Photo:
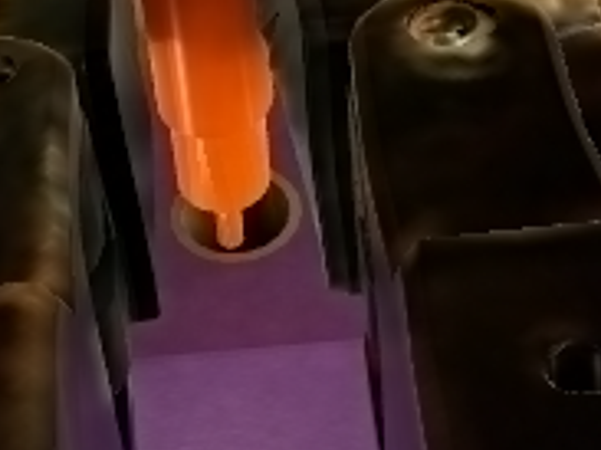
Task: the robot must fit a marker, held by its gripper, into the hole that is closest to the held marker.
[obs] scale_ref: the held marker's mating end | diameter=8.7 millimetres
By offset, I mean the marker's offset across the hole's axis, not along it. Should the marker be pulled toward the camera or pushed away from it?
pushed
